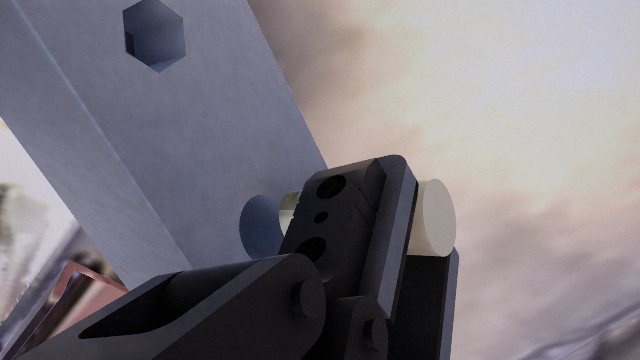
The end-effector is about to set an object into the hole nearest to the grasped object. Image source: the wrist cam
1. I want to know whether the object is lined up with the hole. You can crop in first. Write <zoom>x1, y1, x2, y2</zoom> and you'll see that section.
<zoom>140, 30, 470, 360</zoom>
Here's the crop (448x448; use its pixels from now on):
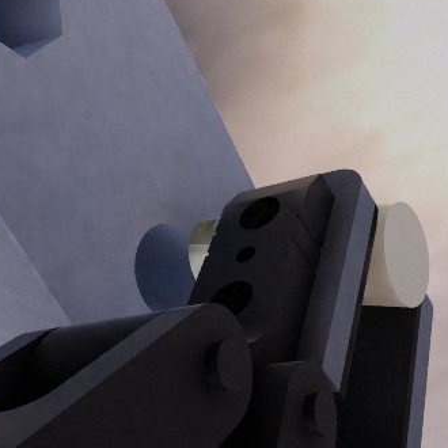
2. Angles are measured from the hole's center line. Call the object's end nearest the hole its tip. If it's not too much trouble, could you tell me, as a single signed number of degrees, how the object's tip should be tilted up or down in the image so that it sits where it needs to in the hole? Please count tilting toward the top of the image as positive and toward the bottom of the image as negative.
+3.7°
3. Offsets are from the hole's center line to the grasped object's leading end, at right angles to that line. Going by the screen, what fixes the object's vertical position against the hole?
Bring it lower
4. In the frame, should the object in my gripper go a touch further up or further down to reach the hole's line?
down
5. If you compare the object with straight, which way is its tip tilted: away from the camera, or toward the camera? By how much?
Toward the camera, 7.2 degrees
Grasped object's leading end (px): (213, 258)
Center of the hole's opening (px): (173, 272)
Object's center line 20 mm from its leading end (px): (305, 257)
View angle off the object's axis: 51.1°
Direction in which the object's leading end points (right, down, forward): [-0.80, 0.05, 0.60]
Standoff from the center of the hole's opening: 11.0 mm
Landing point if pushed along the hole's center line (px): (174, 255)
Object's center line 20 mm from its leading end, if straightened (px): (295, 264)
